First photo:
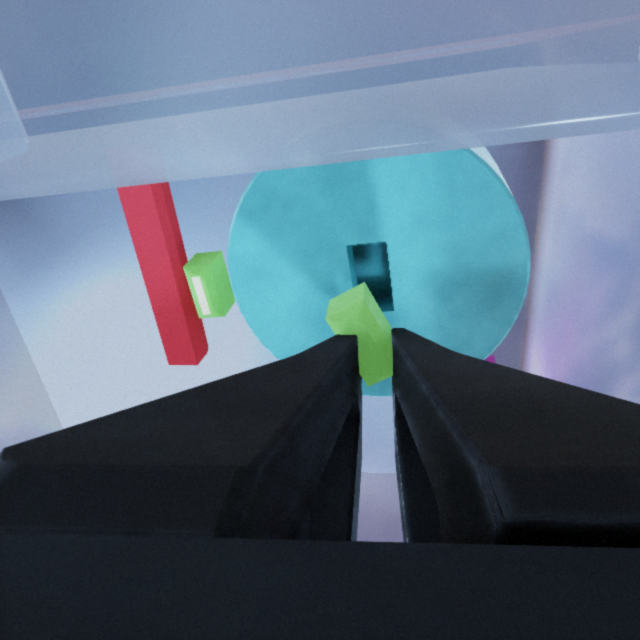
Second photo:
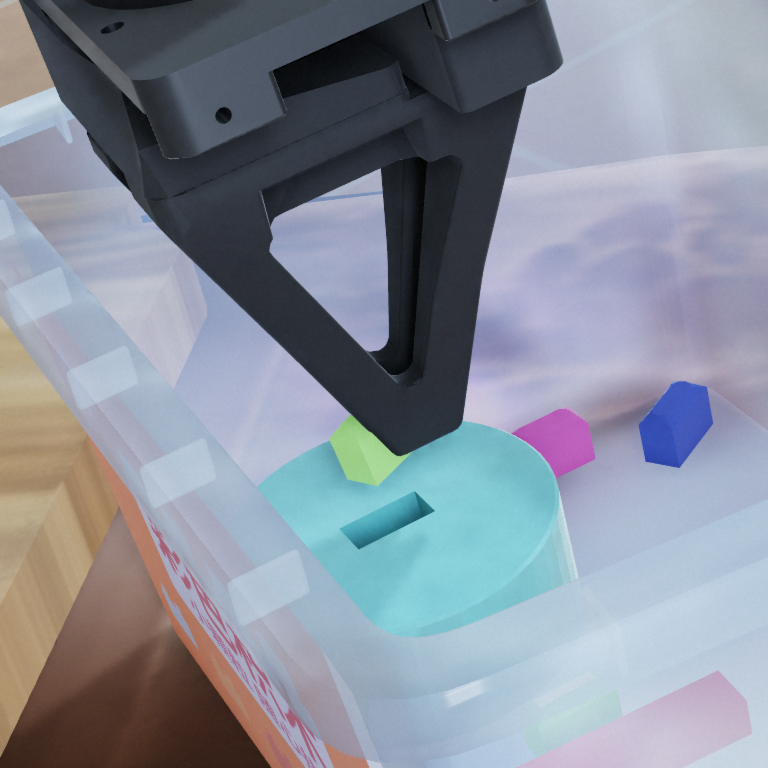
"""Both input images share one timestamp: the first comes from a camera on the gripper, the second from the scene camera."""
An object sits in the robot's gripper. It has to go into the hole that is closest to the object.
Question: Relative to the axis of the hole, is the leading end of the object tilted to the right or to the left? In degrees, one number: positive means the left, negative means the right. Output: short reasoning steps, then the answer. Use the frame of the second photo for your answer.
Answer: Leading end at (389,456)
10 mm back along its center line: (370,414)
If it were straight, that would be at (377,413)
The difference has a component of 6.6 px to the left
At about 5.4 px/mm, that's 6.6 / 5.4 = 1.2 mm
Its tail end leans asin(1.2 / 10) = 7° that way, so its leading end points to the right
Final answer: -7

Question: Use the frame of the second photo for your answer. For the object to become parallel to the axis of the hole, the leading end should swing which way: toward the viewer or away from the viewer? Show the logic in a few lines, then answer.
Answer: If it were straight, the object would be seen about 56° from end-on
It's seen about 59° from end-on
Its tail end leans 59 - 56 = 3° away from the viewer, so its leading end points toward the viewer
Final answer: Away

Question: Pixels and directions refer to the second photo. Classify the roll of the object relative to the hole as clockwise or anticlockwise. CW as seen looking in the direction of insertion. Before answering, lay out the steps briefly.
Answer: Across its leading end, its midline runs from (362,482) to (415,431)
Matched to the hole, that would run from (353,478) to (424,435)
So it's rolled about 22° anticlockwise
Final answer: Anticlockwise
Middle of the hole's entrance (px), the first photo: (370,279)
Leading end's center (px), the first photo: (366,323)
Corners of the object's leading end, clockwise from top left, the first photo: (329,299), (364,281), (402,347), (368,363)
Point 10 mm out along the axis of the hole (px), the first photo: (366,300)
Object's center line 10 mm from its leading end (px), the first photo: (365,345)
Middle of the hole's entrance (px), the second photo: (387,519)
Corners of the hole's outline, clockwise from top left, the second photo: (338,528), (414,491), (435,511), (358,549)
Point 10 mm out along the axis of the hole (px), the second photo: (375,478)
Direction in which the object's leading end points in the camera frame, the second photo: [0.34, 0.80, 0.49]
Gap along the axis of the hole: 13.2 mm
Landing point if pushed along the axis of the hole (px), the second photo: (404,511)
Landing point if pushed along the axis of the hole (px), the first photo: (372,294)

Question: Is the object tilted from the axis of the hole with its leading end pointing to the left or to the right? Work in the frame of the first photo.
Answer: Left

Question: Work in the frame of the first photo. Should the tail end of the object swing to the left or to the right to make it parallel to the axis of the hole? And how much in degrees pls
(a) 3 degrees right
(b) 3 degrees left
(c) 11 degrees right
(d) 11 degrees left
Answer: b
